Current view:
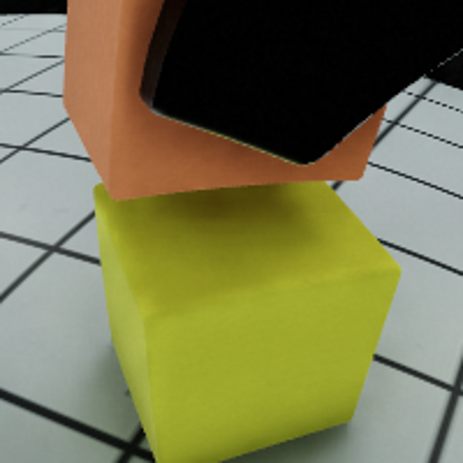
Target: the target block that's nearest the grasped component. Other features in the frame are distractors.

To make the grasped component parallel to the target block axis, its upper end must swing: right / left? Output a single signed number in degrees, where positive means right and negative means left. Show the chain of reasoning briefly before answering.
Leading end at [200, 135]
10 mm back along its center line: [211, 70]
If it were straight, that would be at [205, 71]
The difference has a component of 5.9 px right
At about 7.66 px/mm, that's 5.9 / 7.66 = 0.8 mm
Its upper end leans asin(0.8 / 10) = 5° that way, so its leading end points left
=> -5

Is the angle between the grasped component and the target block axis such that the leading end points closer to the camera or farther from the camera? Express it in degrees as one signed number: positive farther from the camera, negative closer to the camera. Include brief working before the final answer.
If it were straight, the grasped component would be seen about 65° from end-on
It's seen about 68° from end-on
Its upper end leans 68 - 65 = 3° farther from the camera, so its leading end points closer to the camera
=> -3

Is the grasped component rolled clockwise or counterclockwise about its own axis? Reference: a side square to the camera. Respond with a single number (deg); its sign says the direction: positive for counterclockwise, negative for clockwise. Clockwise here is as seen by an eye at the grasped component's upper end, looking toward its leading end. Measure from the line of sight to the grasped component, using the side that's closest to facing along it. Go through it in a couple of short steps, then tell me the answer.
Across its leading end, its midline runs from [81, 148] to [305, 132]
Square to the camera, that would run from [82, 130] to [318, 149]
So it's rolled about 23° counterclockwise
=> +23

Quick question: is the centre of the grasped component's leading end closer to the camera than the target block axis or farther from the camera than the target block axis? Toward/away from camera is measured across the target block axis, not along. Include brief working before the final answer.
Leading end at [200, 135], target block at [237, 215]
Gap along the axis ≈ 7.8 mm
Pushed straight on, it lands at [198, 181]
Its miss has a component of 33.2 px farther from the camera
Scale that way ≈ 3.5 px/mm
Offset = 33.2 / 3.5 = 9.5 mm
=> Farther

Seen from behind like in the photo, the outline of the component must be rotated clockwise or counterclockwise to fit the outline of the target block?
clockwise

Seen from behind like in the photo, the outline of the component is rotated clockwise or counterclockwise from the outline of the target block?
counterclockwise

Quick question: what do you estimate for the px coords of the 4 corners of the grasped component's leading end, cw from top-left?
[61, 108], [259, 95], [364, 183], [110, 205]

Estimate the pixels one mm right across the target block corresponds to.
7.4
